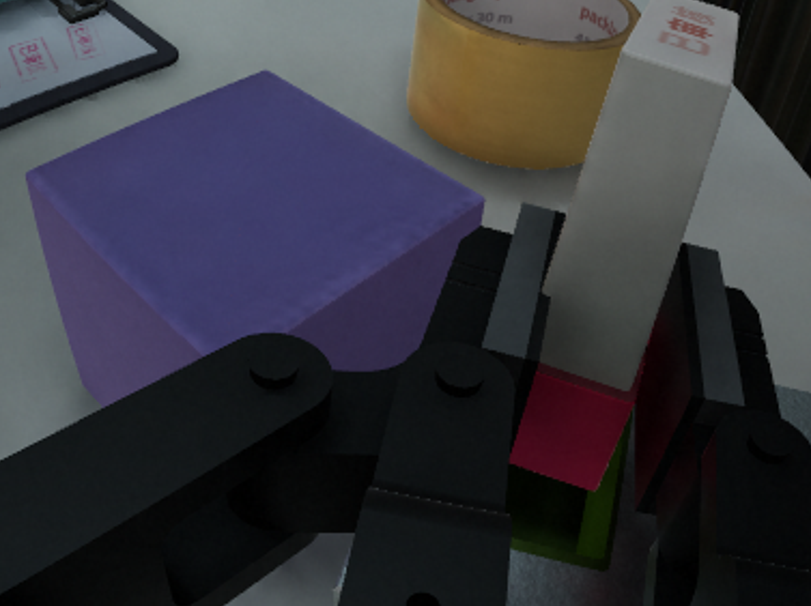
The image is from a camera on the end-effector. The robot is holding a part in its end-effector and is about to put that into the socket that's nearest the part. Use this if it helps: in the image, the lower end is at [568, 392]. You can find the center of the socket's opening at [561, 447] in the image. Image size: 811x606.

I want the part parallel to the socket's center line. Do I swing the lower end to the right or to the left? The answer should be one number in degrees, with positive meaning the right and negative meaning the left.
1

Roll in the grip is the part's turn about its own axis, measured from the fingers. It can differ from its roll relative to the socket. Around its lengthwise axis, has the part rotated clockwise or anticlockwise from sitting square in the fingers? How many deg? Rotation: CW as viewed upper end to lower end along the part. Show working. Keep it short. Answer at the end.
Across its lower end, its midline runs from [518, 375] to [619, 409]
Square in the fingers, that would run from [516, 380] to [619, 404]
So it's rolled about 9° clockwise
Answer: clockwise, 9°

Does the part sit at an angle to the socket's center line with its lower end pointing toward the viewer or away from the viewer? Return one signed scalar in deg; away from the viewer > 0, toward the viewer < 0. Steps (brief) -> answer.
If it were straight, the part would be seen about 42° from end-on
It's seen about 47° from end-on
Its upper end leans 47 - 42 = 5° away from the viewer, so its lower end points toward the viewer
Answer: -5

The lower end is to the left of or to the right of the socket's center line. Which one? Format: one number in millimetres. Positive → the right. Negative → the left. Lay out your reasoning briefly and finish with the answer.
Lower end at [568, 392], socket at [561, 447]
Gap along the axis ≈ 15.0 mm
Pushed straight in, it lands at [550, 446]
Its miss has a component of 10.3 px to the left
Scale that way ≈ 5.67 px/mm
Offset = 10.3 / 5.67 = 1.8 mm
Answer: -1.8

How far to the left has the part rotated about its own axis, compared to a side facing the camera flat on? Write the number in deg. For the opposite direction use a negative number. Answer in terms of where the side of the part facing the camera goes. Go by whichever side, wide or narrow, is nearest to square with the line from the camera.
0

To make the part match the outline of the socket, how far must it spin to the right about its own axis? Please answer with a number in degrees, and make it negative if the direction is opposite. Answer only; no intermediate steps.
5

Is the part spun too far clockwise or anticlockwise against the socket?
clockwise

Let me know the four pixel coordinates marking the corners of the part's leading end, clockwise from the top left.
[546, 310], [637, 341], [596, 493], [483, 454]

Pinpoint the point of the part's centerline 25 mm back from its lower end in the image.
[609, 273]

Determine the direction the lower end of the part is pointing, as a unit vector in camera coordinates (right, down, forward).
[-0.23, 0.83, 0.50]

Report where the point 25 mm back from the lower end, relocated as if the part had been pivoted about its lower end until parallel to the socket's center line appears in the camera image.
[604, 280]
